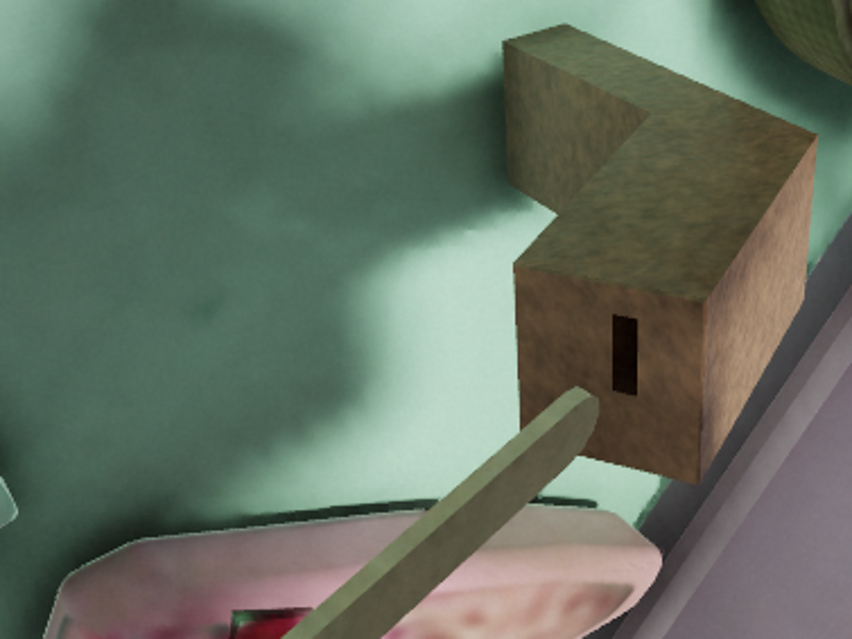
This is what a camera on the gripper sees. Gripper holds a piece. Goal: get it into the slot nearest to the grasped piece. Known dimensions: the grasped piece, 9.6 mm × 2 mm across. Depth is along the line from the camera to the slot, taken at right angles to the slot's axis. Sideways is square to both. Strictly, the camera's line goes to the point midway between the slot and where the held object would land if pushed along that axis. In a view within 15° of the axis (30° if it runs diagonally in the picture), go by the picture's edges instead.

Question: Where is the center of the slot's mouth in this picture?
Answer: [624, 355]
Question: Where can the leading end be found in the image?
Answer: [592, 407]
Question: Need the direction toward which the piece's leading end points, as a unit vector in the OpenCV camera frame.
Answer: [0.65, -0.49, 0.58]
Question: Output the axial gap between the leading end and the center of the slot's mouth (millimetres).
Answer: 14 mm
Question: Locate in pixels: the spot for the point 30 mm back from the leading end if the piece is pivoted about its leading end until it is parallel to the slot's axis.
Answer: [469, 578]
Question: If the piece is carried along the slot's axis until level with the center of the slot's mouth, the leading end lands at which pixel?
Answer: [636, 344]
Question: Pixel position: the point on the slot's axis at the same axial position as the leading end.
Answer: [579, 418]
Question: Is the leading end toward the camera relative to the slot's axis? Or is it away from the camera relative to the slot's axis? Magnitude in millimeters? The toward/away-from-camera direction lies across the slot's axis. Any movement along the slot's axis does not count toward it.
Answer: Toward, 2 mm
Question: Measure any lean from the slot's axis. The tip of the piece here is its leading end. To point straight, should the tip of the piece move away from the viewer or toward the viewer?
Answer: away
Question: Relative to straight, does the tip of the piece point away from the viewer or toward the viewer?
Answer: toward
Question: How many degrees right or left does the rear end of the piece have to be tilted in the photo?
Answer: 9.6° right.
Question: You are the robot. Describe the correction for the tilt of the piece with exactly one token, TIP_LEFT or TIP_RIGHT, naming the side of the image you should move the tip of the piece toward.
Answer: TIP_LEFT
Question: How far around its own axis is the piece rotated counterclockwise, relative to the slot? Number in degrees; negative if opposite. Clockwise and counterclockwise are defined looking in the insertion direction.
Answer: -11.1
